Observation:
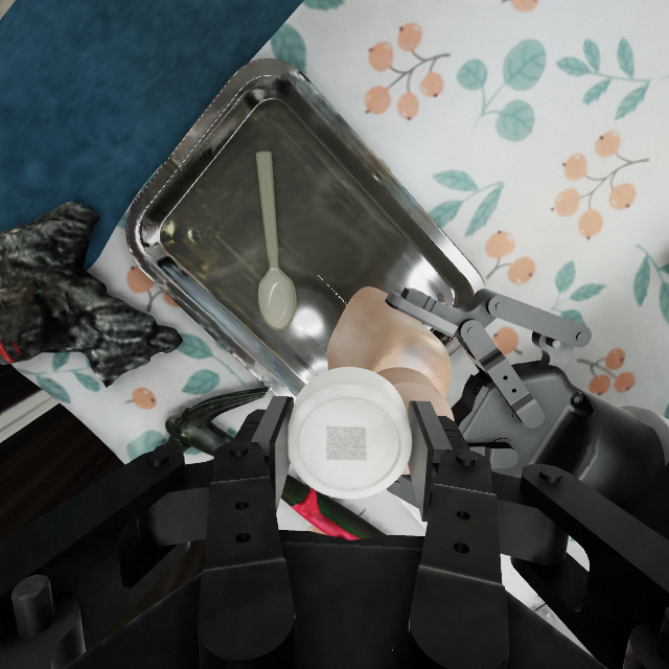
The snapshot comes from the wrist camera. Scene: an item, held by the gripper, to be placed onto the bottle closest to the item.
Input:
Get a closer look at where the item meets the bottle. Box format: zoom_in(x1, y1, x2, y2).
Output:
zoom_in(120, 260, 500, 640)
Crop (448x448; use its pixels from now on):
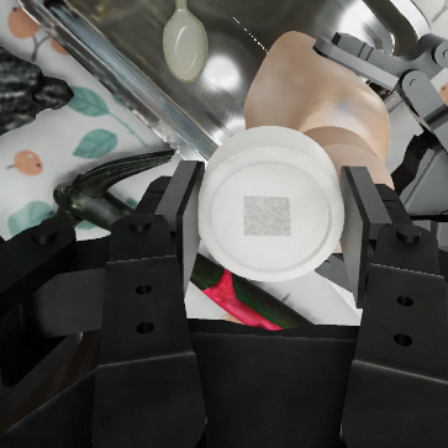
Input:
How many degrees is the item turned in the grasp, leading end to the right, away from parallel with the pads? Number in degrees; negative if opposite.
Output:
0
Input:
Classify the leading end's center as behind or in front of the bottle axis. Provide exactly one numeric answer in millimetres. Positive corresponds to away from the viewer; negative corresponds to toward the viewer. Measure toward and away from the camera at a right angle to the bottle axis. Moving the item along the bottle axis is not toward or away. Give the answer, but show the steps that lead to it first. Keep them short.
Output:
Leading end at (270, 189), bottle at (336, 200)
Gap along the axis ≈ 2.9 mm
Pushed straight on, it lands at (269, 185)
Its miss has a component of 32.0 px toward the viewer
Scale that way ≈ 2.96 px/mm
Offset = 32.0 / 2.96 = 10.8 mm
Final answer: -10.8
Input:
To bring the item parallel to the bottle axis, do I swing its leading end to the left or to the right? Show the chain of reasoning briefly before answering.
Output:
Leading end at (270, 189)
10 mm back along its center line: (269, 205)
If it were straight, that would be at (272, 204)
The difference has a component of 2.5 px to the left
At about 3.49 px/mm, that's 2.5 / 3.49 = 0.7 mm
Its back end leans asin(0.7 / 10) = 4° that way, so its leading end points to the right
Final answer: left
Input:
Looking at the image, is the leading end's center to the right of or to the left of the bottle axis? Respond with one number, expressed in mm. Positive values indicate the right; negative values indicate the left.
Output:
-18.7
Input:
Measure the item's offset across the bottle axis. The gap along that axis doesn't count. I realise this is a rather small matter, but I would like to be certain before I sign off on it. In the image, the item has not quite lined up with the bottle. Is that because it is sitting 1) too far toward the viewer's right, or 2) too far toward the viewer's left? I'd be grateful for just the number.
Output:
2
